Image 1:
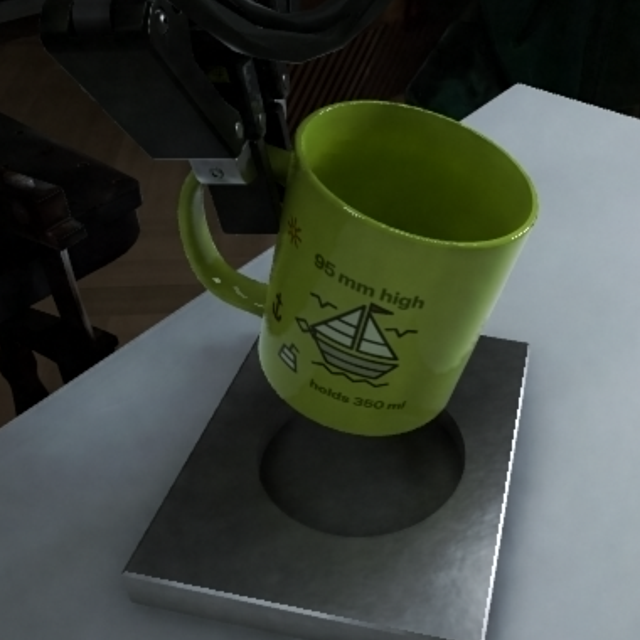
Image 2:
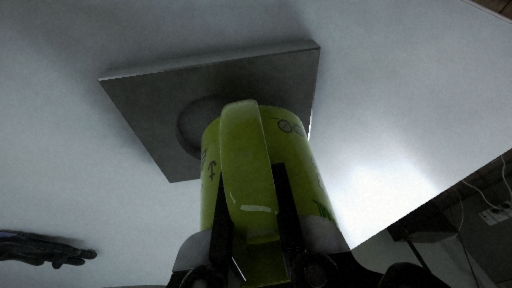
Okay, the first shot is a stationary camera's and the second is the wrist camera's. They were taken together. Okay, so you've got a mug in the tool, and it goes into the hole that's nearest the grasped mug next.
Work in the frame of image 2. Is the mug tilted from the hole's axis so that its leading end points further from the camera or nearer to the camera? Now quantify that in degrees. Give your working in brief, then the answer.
Leading end at (253, 140)
50 mm back along its center line: (262, 200)
If it were straight, that would be at (261, 192)
The difference has a component of 9.4 px further from the camera
At about 0.81 px/mm, that's 9.4 / 0.81 = 11.6 mm
Its tail end leans asin(11.6 / 50) = 13° that way, so its leading end points nearer to the camera
Answer: Nearer, 13°

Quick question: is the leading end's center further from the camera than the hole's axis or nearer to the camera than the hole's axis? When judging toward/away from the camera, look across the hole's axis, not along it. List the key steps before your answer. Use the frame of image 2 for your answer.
Image 2: leading end at (253, 140), hole at (222, 134)
Image 1: leading end at (359, 358), hole at (362, 449)
Let g be the gap along the axis, d the offset away from image 2's camera, and s the offset to the right in image 2
s ≈ 26.9 mm
In image 2 it looks 4.4 mm out along the axis: 0.65 g + 0.76 d - 0.08 s = 4.4
In image 1 it looks 38.3 mm out along the axis: 0.65 g - 0.29 d + 0.7 s = 38.3
Solving: g = 24.5 mm, d = -12.3 mm
Answer: Nearer

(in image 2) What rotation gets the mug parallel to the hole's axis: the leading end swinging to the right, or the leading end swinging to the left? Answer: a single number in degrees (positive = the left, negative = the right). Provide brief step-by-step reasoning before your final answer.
Leading end at (253, 140)
50 mm back along its center line: (262, 200)
If it were straight, that would be at (261, 192)
The difference has a component of 2.6 px to the right
At about 1.48 px/mm, that's 2.6 / 1.48 = 1.8 mm
Its tail end leans asin(1.8 / 50) = 2° that way, so its leading end points to the left
Answer: -2

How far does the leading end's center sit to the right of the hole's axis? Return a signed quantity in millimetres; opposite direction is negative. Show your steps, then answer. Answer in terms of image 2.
Leading end at (253, 140), hole at (222, 134)
Gap along the axis ≈ 24.4 mm
Pushed straight in, it lands at (250, 123)
Its miss has a component of 28.9 px to the right
Scale that way ≈ 1.07 px/mm
Offset = 28.9 / 1.07 = 27.0 mm
Answer: 27.0
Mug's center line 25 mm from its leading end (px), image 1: (372, 315)
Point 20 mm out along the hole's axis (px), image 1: (361, 416)
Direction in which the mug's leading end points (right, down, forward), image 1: [-0.29, 0.69, 0.67]
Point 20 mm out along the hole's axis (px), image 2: (222, 149)
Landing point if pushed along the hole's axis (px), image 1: (359, 398)
